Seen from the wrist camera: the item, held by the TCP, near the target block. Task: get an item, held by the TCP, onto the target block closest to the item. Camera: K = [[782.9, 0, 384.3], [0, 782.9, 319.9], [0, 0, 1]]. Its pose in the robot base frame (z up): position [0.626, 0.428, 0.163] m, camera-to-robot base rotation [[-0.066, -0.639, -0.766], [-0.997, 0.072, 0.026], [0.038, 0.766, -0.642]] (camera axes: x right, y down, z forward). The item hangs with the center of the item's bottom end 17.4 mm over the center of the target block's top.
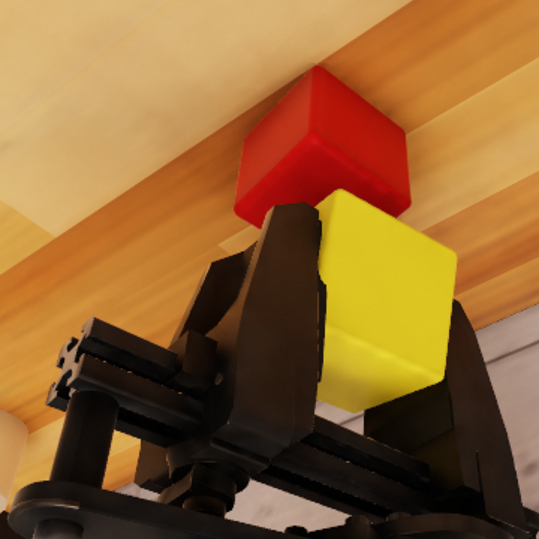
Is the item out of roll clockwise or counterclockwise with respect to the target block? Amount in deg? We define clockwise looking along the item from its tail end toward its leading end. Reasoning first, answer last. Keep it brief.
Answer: Across its leading end, its midline runs from (298, 215) to (415, 276)
Matched to the target block, that would run from (302, 212) to (410, 278)
So it's rolled about 6° counterclockwise
=> counterclockwise, 6 degrees
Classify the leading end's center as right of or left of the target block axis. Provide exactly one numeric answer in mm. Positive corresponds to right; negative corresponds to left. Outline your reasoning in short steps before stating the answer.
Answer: Leading end at (359, 247), target block at (322, 211)
Gap along the axis ≈ 17.4 mm
Pushed straight on, it lands at (357, 191)
Its miss has a component of 35.4 px right
Scale that way ≈ 4.47 px/mm
Offset = 35.4 / 4.47 = 7.9 mm
=> +7.9
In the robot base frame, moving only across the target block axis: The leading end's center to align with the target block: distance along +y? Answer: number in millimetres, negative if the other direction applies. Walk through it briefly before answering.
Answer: Move right ≈ -7.9 mm, along [-0.11, -0.99, 0.00]
Move farther from the camera ≈ 5.9 mm, along [-0.99, 0.11, 0.00]
y: -7.9 × -0.99 + 5.9 × 0.11 = 8.5 mm
=> +8.5
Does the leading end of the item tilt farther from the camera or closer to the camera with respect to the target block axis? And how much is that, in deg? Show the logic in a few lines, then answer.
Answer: Leading end at (359, 247)
20 mm back along its center line: (344, 332)
If it were straight, that would be at (361, 321)
The difference has a component of 14.3 px farther from the camera
At about 3.3 px/mm, that's 14.3 / 3.3 = 4.3 mm
Its tail end leans asin(4.3 / 20) = 12° that way, so its leading end points closer to the camera
=> closer, 12 degrees
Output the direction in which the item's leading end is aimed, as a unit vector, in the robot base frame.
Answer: [0.20, -0.18, -0.96]
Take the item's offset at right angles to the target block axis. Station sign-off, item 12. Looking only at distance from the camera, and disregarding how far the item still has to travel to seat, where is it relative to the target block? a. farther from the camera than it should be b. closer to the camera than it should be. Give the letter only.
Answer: b
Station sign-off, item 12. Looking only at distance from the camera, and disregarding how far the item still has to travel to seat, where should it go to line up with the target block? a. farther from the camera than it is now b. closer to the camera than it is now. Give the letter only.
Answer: a
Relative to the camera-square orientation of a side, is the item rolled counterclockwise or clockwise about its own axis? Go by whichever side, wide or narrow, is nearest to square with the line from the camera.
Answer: clockwise
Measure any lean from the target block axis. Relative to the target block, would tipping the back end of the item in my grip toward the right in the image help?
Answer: Yes
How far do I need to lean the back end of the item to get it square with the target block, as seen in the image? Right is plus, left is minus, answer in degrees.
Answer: 9°
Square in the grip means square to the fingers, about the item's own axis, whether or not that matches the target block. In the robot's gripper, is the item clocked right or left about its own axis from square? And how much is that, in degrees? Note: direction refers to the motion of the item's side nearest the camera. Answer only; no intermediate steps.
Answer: left, 6 degrees
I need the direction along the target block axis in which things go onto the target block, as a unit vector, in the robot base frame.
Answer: [0.00, 0.00, -1.00]
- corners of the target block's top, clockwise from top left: (230, 215), (312, 135), (414, 207), (330, 274)
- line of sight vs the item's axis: 58 degrees
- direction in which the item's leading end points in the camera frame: [0.13, -0.88, 0.46]
